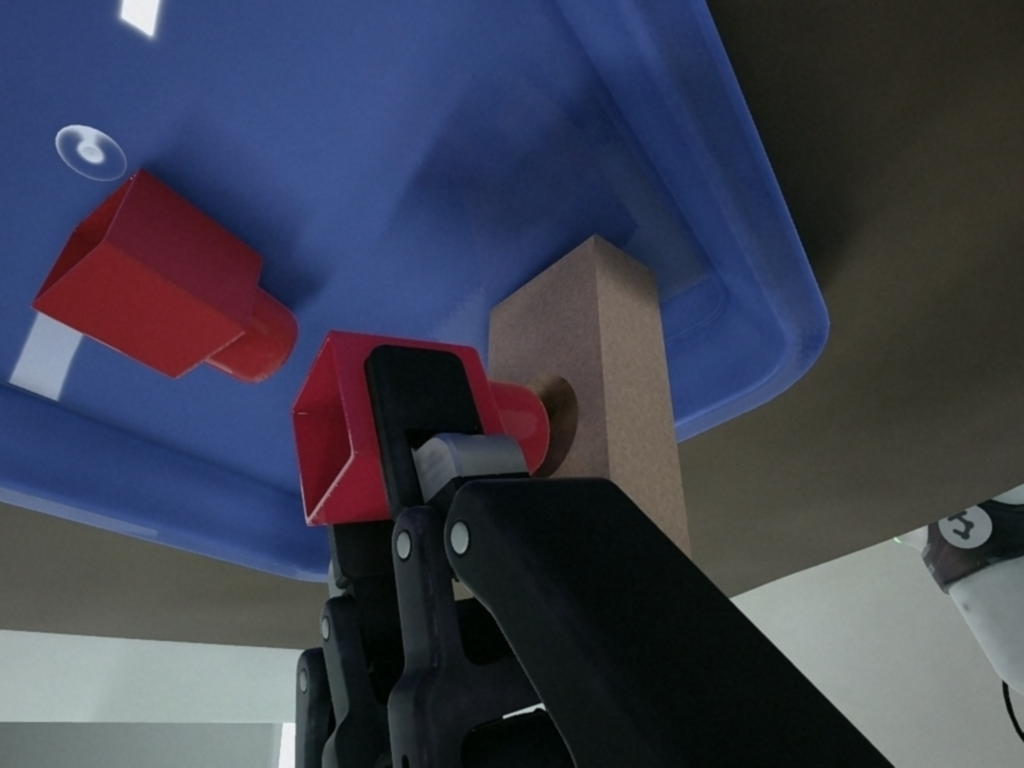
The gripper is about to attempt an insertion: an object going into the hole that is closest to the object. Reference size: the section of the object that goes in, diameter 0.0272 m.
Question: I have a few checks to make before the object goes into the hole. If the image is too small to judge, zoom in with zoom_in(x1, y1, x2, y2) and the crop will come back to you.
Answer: zoom_in(210, 230, 670, 690)
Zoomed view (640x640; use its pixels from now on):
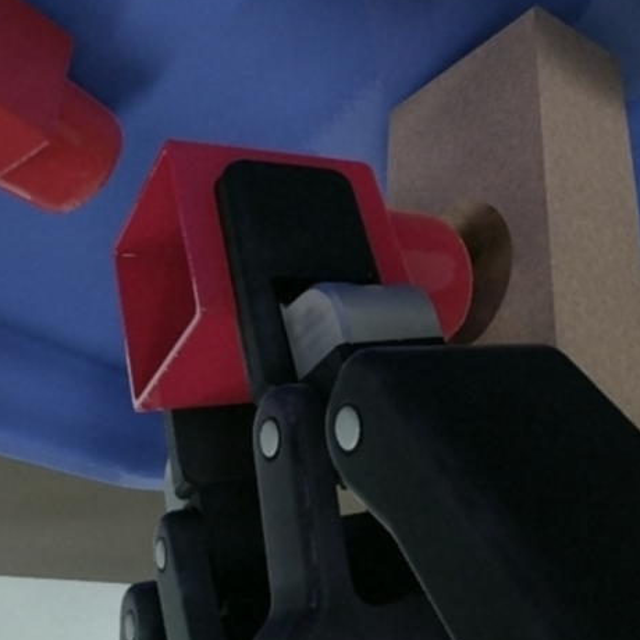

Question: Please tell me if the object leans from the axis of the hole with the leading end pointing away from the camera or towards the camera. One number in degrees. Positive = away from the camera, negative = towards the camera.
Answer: 3

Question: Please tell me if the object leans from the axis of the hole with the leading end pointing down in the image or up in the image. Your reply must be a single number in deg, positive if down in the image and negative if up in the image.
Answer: -14

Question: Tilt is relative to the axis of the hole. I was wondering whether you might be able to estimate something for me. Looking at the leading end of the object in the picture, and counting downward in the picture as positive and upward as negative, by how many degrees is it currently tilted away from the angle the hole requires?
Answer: -14°

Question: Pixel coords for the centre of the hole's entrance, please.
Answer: (455, 276)

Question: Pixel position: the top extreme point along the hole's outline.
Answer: (481, 201)

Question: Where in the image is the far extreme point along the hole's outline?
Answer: (413, 261)

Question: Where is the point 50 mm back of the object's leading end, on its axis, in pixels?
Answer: (193, 277)

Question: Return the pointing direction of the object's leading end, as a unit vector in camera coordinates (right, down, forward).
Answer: [0.80, 0.06, 0.60]

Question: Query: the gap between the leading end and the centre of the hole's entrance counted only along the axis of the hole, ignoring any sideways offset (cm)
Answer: 0.41 cm

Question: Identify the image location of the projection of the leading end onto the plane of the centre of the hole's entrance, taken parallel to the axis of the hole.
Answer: (454, 287)

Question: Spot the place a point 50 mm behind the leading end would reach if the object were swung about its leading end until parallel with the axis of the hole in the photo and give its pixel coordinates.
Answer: (205, 201)

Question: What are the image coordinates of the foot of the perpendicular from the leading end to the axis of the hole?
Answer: (440, 270)
